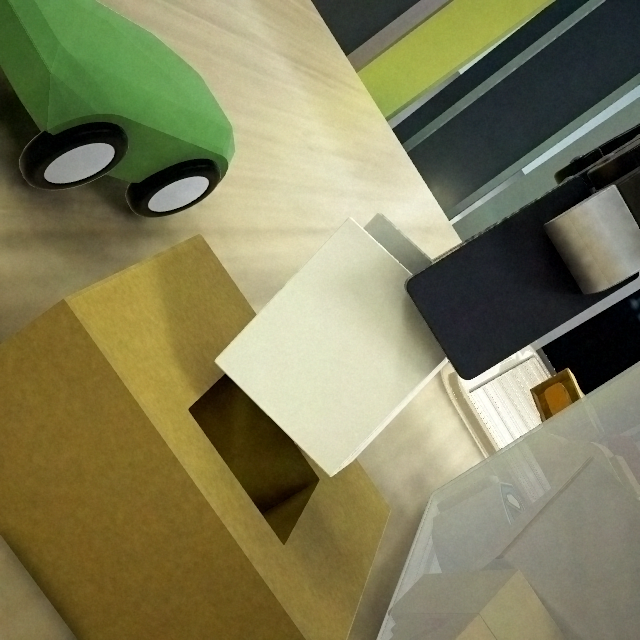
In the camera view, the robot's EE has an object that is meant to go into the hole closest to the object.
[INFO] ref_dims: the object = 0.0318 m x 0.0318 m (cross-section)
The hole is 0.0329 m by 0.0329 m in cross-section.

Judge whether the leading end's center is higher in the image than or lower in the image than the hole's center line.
higher
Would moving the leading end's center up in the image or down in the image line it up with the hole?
down
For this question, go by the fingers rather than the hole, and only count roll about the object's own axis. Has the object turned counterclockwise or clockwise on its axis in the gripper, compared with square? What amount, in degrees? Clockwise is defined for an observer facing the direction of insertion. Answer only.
clockwise, 9.7°
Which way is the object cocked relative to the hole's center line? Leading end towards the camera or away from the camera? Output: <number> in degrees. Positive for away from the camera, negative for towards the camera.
-12.9
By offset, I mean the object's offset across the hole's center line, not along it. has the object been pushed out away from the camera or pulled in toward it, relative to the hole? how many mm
pulled in toward the camera, 1 mm
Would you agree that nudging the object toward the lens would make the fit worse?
Yes
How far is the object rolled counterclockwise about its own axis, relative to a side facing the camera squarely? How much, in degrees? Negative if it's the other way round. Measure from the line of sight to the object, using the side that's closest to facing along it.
-6.2
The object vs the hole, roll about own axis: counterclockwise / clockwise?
clockwise
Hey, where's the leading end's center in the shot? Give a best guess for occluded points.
(286, 415)
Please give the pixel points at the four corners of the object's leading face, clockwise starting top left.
(212, 361), (250, 362), (351, 462), (330, 478)
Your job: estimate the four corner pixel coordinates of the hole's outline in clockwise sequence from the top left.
(187, 409), (237, 361), (319, 479), (284, 545)
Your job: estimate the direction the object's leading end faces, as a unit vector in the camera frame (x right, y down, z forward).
[-0.68, 0.73, 0.07]
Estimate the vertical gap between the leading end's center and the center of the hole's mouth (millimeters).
10 mm
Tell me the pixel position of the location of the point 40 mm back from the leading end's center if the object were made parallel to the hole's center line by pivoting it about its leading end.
(449, 315)
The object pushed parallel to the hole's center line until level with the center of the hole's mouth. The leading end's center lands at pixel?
(250, 437)
